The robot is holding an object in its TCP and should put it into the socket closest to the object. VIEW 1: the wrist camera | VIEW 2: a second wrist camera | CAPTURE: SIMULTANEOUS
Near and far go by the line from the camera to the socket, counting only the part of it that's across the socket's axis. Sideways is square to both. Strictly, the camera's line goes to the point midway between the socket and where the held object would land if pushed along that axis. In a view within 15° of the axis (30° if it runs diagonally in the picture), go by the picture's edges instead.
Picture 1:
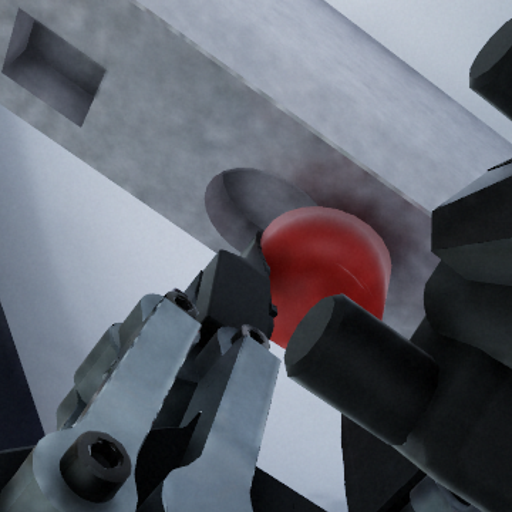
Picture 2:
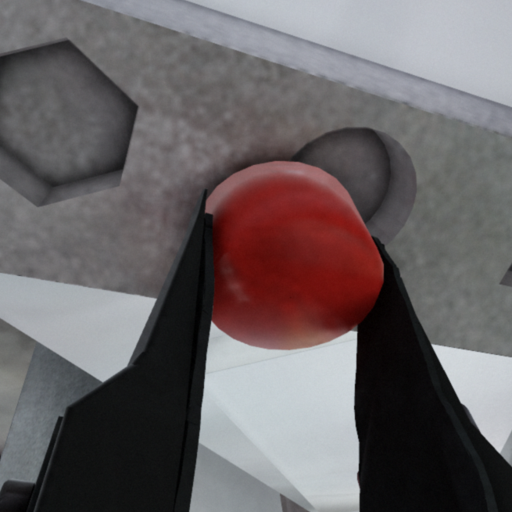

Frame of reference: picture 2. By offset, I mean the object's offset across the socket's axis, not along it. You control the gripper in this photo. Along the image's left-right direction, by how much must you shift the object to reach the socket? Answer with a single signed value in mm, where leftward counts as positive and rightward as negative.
-14.6 mm

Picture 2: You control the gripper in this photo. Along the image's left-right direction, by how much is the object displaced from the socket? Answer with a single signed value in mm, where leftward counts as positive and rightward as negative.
+14.6 mm

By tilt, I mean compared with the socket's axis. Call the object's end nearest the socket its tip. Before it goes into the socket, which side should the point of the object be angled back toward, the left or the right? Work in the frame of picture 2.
It should be angled back toward the left.

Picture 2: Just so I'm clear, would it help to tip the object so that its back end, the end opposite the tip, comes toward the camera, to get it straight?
Yes

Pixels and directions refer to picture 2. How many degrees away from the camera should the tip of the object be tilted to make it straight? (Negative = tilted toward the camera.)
4.5°
